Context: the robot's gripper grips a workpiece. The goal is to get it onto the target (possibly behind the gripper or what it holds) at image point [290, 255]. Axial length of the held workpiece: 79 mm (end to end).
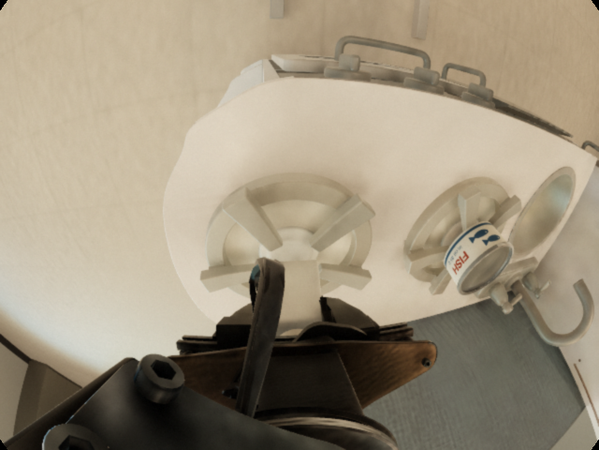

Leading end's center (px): [292, 283]
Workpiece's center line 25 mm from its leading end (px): [293, 303]
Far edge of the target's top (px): [292, 269]
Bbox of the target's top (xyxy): [268, 238, 312, 270]
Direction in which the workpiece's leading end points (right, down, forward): [-0.07, -0.31, 0.95]
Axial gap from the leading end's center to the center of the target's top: 23.5 mm
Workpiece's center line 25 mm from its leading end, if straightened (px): [296, 313]
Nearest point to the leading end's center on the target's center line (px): [294, 279]

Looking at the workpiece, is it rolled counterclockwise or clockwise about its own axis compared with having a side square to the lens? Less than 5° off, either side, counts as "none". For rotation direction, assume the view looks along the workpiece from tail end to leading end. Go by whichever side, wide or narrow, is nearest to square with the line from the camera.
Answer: none

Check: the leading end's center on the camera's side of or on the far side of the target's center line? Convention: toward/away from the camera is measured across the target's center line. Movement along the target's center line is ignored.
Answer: Far side

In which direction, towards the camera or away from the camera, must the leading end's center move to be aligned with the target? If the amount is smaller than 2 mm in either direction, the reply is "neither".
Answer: Towards

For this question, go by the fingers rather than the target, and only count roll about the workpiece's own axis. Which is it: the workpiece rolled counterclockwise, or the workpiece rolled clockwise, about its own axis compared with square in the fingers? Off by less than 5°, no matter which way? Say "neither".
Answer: neither

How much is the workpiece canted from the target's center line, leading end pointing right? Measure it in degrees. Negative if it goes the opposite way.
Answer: 2

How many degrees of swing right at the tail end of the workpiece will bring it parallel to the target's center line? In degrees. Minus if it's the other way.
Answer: 2

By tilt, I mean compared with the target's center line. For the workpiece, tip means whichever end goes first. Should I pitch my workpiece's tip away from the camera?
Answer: No.

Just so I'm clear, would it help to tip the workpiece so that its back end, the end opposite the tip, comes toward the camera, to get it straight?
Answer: No
